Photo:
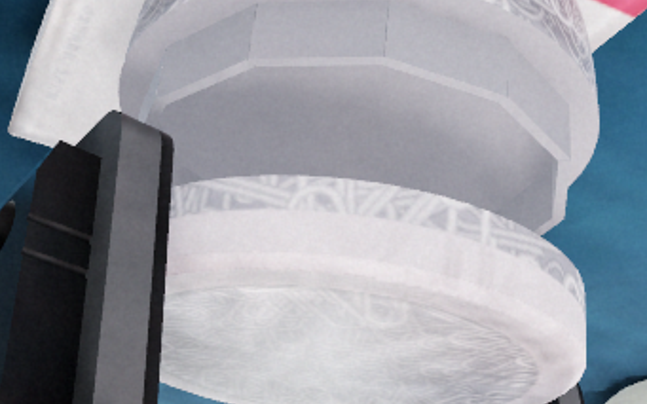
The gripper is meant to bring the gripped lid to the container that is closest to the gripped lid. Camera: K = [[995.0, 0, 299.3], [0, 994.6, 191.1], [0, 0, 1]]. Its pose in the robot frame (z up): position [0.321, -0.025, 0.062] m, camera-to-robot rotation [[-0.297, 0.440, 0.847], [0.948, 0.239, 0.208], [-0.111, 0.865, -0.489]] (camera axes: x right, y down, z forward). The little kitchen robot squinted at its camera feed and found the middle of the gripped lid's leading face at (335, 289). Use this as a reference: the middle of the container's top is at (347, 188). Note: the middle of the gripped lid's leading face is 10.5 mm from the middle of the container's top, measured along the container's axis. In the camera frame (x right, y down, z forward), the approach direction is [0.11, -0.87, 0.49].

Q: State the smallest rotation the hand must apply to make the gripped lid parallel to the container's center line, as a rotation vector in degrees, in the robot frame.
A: [1, -3, 0]
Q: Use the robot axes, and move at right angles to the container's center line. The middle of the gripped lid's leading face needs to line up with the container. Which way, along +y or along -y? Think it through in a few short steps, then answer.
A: Move right ≈ 0.3 mm, along [-0.29, 0.96, 0.00]
Move to the far side ≈ -8.1 mm, along [0.96, 0.29, 0.00]
y: 0.3 × 0.96 + -8.1 × 0.29 = -2.1 mm
Final answer: -y
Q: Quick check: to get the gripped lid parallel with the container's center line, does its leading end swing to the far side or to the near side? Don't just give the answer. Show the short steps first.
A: If it were straight, the gripped lid would be seen about 66° from end-on
It's seen about 69° from end-on
Its back end leans 69 - 66 = 3° to the far side, so its leading end points to the near side
Final answer: Far side
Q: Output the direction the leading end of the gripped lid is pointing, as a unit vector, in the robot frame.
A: [-0.05, -0.01, -1.00]
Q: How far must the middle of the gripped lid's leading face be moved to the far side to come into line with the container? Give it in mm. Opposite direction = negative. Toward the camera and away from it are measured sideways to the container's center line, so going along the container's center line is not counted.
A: -8.1
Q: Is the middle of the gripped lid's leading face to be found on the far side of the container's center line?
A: Yes
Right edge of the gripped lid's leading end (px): (576, 315)
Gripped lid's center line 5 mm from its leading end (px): (331, 325)
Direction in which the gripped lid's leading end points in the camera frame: [0.12, -0.89, 0.45]
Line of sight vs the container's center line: 60 degrees
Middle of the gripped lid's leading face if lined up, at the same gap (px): (340, 262)
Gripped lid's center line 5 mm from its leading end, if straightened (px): (331, 324)
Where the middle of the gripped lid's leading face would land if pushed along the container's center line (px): (342, 218)
